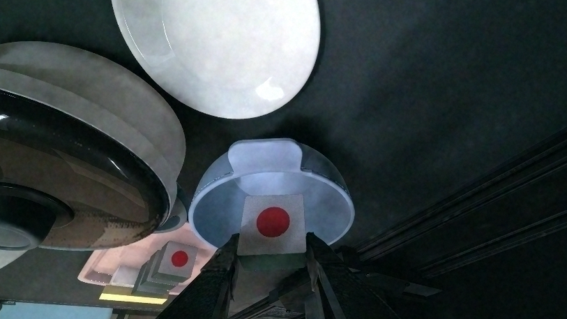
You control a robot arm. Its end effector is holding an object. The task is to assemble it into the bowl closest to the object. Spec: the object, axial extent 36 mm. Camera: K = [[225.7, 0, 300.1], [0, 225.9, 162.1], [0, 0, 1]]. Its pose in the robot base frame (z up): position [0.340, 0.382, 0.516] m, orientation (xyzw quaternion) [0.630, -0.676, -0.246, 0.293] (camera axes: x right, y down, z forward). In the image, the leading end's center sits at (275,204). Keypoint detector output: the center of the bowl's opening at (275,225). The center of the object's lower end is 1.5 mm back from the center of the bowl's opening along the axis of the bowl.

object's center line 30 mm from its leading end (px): (274,250)
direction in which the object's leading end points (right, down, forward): [-0.06, -0.72, 0.70]
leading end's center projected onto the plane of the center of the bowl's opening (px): (275,202)
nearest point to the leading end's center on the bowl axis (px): (275,227)
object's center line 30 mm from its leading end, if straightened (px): (275,250)

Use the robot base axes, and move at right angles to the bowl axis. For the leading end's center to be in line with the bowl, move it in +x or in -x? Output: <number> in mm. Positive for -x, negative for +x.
28.3

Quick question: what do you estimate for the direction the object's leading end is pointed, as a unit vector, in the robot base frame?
[0.02, -0.03, -1.00]

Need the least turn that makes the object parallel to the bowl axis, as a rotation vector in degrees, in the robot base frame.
[2, 1, 0]

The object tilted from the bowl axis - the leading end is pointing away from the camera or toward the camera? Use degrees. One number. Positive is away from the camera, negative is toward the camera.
-1.1

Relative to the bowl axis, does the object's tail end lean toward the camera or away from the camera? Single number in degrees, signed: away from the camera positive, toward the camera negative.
1.1

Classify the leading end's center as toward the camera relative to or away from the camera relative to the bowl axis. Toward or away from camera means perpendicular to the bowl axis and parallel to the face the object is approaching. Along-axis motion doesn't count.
toward

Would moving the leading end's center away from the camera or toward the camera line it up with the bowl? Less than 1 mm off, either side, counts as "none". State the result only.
away

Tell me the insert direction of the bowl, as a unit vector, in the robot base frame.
[0.00, 0.00, -1.00]

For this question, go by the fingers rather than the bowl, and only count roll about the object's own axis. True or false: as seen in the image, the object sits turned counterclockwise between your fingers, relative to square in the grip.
True

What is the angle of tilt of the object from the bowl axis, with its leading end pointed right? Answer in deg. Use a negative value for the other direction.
1.6
